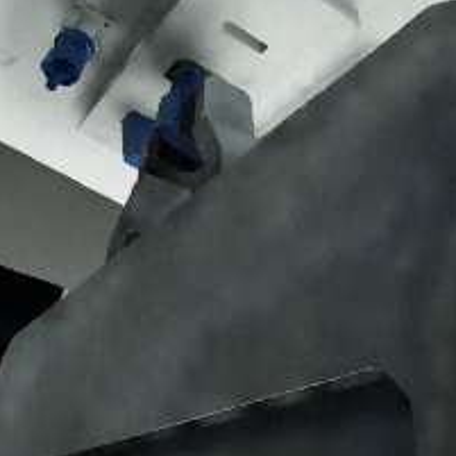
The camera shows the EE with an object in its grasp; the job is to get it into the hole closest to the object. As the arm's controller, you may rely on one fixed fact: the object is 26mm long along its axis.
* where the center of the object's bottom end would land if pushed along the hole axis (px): (198, 80)
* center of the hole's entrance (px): (198, 80)

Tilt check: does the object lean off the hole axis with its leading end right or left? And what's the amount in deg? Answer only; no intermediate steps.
4 degrees left

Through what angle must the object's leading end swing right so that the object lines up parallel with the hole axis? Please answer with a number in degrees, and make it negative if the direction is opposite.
+4
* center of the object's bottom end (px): (197, 85)
